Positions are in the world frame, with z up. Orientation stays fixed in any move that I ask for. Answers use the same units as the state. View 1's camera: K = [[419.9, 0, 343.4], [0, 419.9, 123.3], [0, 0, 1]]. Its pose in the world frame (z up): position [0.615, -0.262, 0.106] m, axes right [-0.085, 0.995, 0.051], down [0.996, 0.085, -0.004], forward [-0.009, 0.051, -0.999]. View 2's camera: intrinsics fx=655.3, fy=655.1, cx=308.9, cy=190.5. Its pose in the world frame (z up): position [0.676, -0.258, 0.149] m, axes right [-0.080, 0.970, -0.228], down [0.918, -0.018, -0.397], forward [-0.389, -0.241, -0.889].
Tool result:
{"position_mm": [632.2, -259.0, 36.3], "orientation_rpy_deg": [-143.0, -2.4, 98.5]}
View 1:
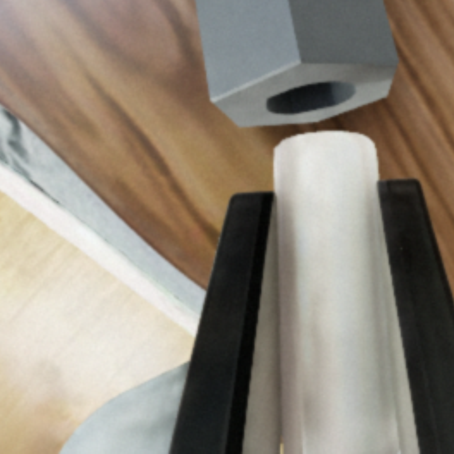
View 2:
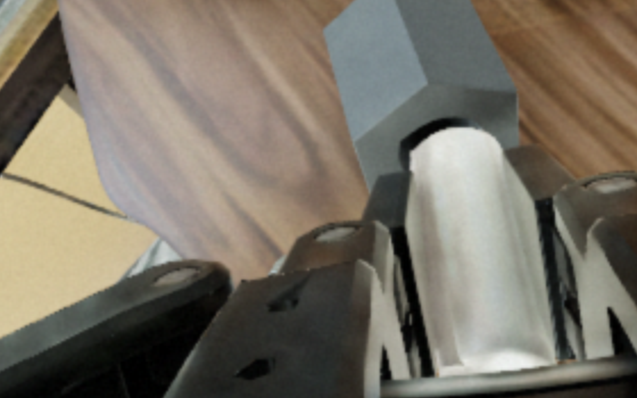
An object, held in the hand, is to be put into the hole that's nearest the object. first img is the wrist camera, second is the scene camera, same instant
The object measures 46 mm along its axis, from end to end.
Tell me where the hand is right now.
[632.2, -259.0, 36.3]
